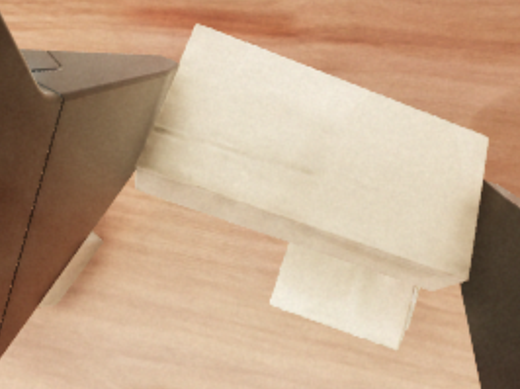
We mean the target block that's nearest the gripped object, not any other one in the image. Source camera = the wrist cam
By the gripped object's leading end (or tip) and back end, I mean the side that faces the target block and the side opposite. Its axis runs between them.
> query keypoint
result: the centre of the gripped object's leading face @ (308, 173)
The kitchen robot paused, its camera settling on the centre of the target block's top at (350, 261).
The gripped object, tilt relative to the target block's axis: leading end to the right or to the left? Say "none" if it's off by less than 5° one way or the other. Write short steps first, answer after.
Leading end at (308, 173)
10 mm back along its center line: (323, 157)
If it were straight, that would be at (297, 167)
The difference has a component of 24.7 px to the right
At about 5.32 px/mm, that's 24.7 / 5.32 = 4.6 mm
Its back end leans asin(4.6 / 10) = 27° that way, so its leading end points to the left
Answer: left
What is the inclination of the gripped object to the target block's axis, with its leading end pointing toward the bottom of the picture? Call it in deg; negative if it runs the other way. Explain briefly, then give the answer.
Leading end at (308, 173)
10 mm back along its center line: (323, 157)
If it were straight, that would be at (297, 167)
The difference has a component of 10.4 px toward the top of the picture
At about 5.4 px/mm, that's 10.4 / 5.4 = 1.9 mm
Its back end leans asin(1.9 / 10) = 11° that way, so its leading end points toward the bottom of the picture
Answer: 11
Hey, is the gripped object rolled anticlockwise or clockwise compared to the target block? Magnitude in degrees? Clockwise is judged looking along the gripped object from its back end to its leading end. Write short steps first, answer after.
Across its leading end, its midline runs from (163, 120) to (444, 223)
Matched to the target block, that would run from (163, 119) to (443, 224)
So it's rolled about 1° anticlockwise
Answer: anticlockwise, 1°
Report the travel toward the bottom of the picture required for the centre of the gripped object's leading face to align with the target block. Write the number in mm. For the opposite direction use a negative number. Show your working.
Leading end at (308, 173), target block at (350, 261)
Gap along the axis ≈ 16.8 mm
Pushed straight on, it lands at (324, 182)
Its miss has a component of 79.8 px toward the top of the picture
Scale that way ≈ 4.54 px/mm
Offset = 79.8 / 4.54 = 17.6 mm
Answer: 17.6
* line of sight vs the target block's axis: 8°
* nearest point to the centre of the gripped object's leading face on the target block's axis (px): (337, 264)
